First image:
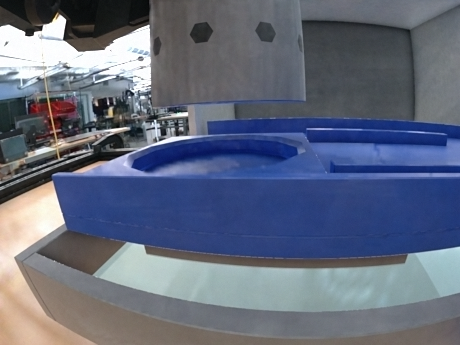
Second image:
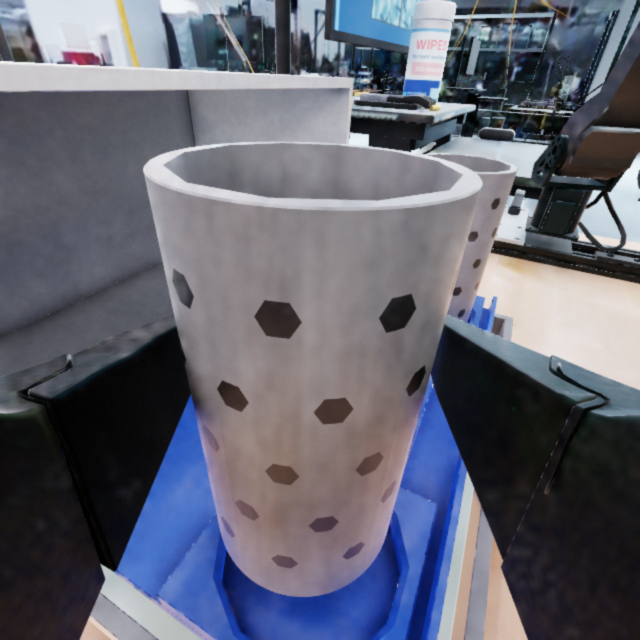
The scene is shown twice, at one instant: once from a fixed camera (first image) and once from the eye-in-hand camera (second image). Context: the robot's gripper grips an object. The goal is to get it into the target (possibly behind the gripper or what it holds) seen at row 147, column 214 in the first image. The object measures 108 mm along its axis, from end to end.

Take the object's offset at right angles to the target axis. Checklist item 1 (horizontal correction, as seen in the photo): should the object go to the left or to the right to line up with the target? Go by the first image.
Left
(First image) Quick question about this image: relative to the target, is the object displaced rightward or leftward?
It's displaced rightward.
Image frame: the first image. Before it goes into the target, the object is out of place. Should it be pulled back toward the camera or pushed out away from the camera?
Pulled back
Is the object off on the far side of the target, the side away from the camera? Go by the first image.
Yes
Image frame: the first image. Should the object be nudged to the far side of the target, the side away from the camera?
No
